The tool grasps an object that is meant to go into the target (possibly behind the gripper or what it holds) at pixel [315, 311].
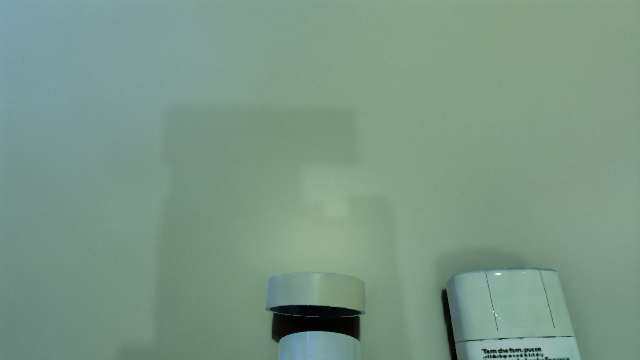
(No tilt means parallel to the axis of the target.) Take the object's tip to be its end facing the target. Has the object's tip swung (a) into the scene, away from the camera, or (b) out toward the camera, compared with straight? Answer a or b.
a
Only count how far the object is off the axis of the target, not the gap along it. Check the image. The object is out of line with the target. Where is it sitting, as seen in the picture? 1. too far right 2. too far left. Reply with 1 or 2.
1
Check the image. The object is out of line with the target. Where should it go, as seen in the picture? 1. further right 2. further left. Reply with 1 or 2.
2
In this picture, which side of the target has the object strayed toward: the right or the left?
It has strayed toward the right.
